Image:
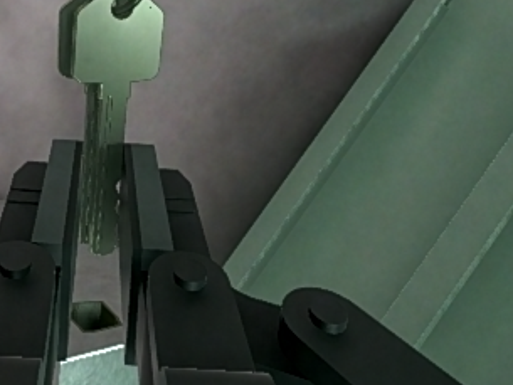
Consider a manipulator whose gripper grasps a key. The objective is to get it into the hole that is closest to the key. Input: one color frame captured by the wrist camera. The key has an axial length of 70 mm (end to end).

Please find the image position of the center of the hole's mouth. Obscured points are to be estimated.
(91, 315)

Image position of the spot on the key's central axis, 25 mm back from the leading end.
(102, 143)

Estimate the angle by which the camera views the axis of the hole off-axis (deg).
52

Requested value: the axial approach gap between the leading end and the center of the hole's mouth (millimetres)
20

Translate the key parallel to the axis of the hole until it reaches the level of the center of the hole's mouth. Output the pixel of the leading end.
(88, 329)

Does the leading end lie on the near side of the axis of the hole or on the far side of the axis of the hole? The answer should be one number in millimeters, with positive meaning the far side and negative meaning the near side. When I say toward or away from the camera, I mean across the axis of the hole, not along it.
-5

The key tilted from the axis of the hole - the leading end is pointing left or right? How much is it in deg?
1° right
